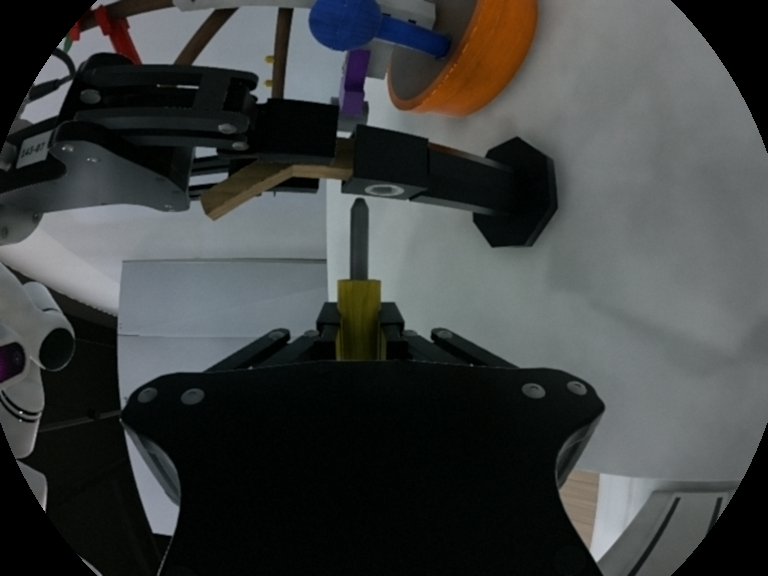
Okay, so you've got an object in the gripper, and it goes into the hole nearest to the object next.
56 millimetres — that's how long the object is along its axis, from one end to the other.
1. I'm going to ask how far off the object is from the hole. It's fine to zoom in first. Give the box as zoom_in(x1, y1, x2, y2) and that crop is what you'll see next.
zoom_in(300, 170, 420, 290)
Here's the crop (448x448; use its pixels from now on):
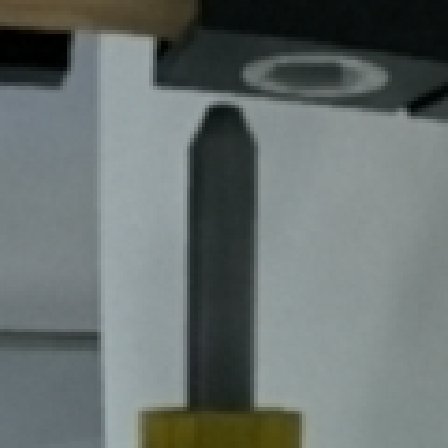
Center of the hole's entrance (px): [314, 76]
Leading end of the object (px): [223, 105]
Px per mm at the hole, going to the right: 10.4
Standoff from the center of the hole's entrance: 4.1 mm
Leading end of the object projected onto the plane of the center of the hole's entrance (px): [225, 63]
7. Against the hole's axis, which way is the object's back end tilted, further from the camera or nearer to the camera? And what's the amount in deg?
1° further
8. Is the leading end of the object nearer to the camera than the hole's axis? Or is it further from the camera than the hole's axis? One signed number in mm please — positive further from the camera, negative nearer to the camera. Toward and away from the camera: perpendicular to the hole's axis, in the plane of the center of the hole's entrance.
-3.6
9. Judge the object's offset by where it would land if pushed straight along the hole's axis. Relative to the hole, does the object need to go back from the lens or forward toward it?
Back from the lens, 3.6 mm.
